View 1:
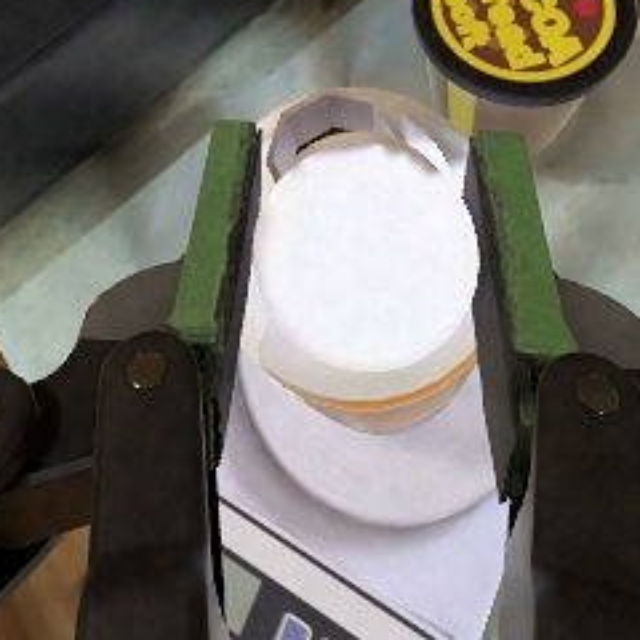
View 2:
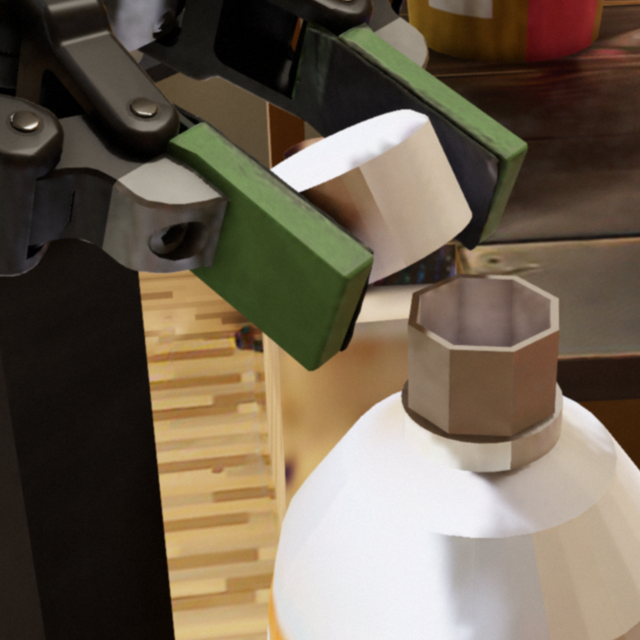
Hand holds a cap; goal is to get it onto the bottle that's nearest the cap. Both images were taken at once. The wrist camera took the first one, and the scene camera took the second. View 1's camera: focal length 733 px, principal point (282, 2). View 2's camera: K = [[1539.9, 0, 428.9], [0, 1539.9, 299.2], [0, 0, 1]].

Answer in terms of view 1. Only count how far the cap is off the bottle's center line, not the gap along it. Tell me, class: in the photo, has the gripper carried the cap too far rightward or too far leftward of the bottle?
It has carried it too far rightward.
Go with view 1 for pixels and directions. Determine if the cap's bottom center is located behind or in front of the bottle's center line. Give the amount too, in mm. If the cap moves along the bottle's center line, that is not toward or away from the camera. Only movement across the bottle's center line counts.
in front, 17.9 mm
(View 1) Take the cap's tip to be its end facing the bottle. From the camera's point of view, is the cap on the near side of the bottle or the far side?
The near side.
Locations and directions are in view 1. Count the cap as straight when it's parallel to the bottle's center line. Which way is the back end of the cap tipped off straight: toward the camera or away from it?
The back end is tipped toward the camera.
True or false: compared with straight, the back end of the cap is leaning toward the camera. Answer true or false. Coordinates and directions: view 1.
true
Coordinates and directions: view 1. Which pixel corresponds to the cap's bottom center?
(361, 227)
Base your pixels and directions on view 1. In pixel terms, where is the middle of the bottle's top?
(335, 150)
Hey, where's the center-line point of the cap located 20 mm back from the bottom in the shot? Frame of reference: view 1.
(364, 258)
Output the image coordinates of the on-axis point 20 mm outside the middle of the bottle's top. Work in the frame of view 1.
(325, 108)
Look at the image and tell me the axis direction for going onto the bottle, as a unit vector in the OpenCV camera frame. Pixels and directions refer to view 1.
[0.14, 0.53, 0.83]
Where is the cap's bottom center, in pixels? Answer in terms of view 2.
(385, 253)
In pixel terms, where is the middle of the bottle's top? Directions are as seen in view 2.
(484, 311)
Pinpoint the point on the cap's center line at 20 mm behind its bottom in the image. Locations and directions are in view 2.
(335, 149)
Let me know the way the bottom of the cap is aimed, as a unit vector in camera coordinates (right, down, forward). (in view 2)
[0.41, 0.87, 0.26]
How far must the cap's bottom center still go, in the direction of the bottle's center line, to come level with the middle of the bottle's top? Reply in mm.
8.3 mm
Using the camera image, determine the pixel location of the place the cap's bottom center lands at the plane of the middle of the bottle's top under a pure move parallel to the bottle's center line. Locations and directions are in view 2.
(385, 295)
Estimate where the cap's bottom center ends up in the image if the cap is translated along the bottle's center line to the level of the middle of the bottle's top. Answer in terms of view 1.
(364, 240)
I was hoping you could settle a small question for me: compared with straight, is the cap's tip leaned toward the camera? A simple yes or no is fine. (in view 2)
Yes
